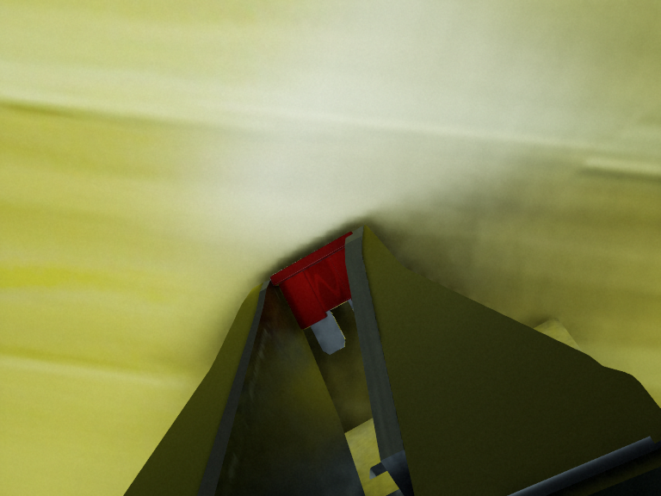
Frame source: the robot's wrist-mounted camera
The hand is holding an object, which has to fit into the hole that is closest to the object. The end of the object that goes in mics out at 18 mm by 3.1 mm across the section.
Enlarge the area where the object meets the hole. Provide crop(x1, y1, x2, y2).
crop(200, 176, 520, 496)
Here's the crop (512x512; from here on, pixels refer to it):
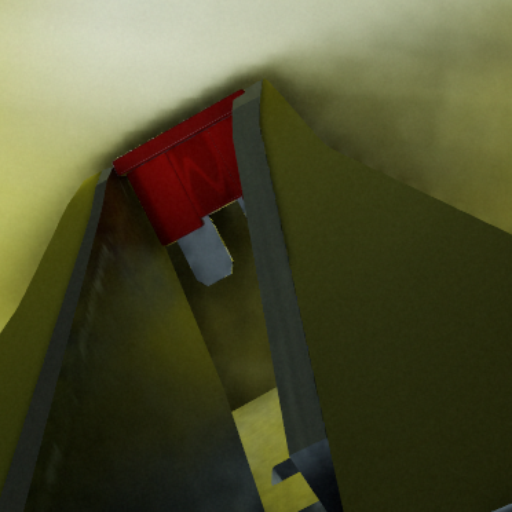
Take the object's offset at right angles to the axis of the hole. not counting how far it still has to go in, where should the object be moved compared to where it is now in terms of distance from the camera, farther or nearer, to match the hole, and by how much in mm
nearer, 5.1 mm
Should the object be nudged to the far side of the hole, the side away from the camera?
No
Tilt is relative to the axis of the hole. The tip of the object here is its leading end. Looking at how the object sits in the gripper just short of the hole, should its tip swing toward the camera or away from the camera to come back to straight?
Its tip should swing 18° away from the camera.
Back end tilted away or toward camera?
away
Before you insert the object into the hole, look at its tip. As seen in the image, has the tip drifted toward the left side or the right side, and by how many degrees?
The left side, 8 degrees
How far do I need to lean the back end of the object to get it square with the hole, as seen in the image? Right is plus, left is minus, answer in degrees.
-8°
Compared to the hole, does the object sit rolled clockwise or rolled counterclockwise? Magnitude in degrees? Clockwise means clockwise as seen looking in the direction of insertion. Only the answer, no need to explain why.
1° counterclockwise
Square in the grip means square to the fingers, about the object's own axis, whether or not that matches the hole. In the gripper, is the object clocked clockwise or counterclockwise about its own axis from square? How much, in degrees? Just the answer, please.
0°
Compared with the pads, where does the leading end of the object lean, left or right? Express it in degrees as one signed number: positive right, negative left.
2
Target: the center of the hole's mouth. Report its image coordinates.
(336, 442)
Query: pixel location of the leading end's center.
(252, 263)
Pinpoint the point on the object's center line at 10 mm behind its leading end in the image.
(215, 191)
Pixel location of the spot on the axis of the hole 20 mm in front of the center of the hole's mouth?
(246, 315)
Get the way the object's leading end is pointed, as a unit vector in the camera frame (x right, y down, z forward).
[0.46, 0.88, -0.14]
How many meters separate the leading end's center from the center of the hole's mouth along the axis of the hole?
0.0233 m
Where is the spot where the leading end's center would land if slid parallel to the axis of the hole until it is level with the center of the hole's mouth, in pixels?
(351, 405)
